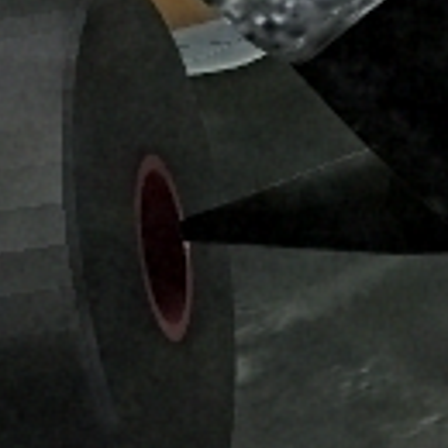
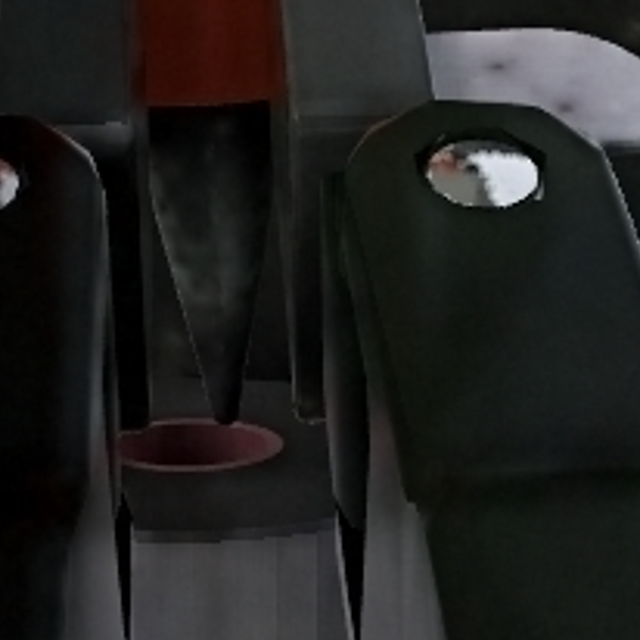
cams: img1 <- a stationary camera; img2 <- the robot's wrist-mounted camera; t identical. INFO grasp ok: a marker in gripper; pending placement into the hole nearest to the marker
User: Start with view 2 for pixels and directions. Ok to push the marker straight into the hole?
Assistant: Not yet. Tilt the marker's back end 3 degrees to the right, pivoting on its leading end. Shift the marker 0.26 cm to the left and 0.23 cm away from the viewer. Then slide it straight in.
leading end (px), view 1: (179, 231)
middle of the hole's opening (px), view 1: (164, 247)
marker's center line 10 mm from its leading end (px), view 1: (325, 208)
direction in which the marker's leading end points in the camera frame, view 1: [-0.99, 0.15, -0.07]
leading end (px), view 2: (226, 424)
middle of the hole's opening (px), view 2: (189, 443)
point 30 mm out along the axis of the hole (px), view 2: (183, 7)
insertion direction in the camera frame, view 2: [0.01, 0.98, 0.20]
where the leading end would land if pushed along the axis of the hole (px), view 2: (226, 452)
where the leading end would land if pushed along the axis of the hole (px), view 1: (149, 235)
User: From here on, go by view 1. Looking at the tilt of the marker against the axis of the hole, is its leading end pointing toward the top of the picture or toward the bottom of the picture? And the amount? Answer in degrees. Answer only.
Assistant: 1 degree down
